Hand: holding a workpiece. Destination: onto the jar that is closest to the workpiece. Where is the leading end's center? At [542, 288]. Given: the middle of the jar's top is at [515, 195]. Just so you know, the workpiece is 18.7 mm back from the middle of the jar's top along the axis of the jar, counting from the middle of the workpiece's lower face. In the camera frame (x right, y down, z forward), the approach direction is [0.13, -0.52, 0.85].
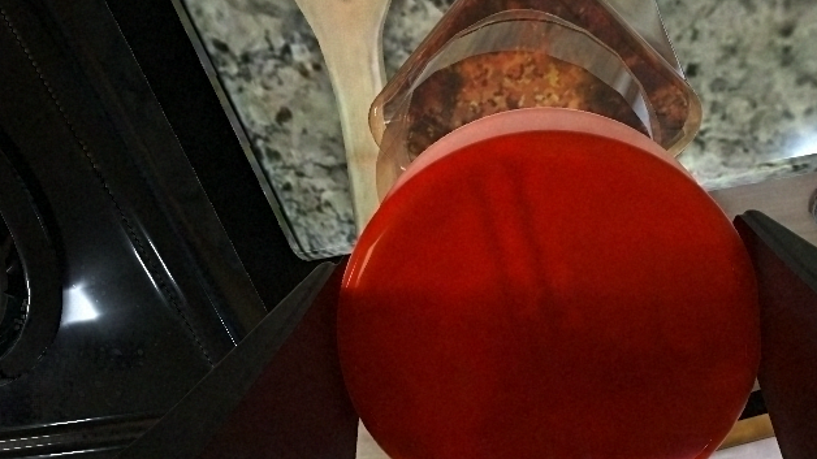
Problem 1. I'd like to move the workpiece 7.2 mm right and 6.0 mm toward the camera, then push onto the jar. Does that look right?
Not yet. That move goes the wrong way. Tilt the workpiece's rear end 4 degrees left and 14 degrees away from the camera, pivoting on its leading end. Move the workpiece 7.2 mm left and 6.0 mm toward the camera. Then push it straight on.

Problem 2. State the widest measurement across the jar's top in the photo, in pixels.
289

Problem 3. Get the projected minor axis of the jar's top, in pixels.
256

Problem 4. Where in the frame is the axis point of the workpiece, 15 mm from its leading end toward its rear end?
[545, 328]

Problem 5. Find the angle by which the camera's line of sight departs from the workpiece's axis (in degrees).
21

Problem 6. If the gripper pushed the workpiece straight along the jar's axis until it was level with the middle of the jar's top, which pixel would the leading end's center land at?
[549, 230]

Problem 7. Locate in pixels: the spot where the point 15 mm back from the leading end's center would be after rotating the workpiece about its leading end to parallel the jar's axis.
[534, 349]
